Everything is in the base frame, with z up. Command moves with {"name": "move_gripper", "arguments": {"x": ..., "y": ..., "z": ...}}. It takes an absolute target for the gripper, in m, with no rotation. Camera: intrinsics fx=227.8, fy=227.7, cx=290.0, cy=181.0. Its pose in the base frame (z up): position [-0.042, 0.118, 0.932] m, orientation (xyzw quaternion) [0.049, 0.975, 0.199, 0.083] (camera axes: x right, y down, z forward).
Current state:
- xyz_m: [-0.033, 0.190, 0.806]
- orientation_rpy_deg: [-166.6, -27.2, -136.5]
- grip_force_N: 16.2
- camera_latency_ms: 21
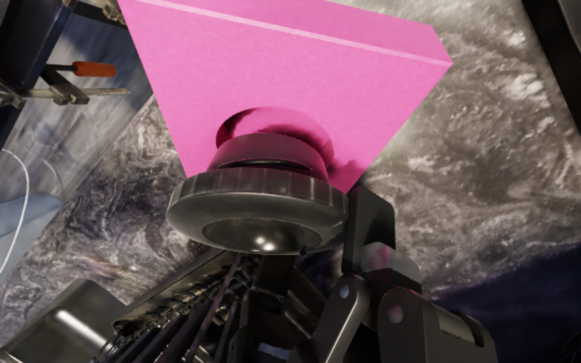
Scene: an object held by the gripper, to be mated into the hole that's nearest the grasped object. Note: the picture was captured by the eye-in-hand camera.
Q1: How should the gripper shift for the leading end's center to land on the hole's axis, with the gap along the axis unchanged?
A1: {"name": "move_gripper", "arguments": {"x": -0.035, "y": 0.192, "z": 0.805}}

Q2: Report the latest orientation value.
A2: [-166.6, -27.2, -136.5]
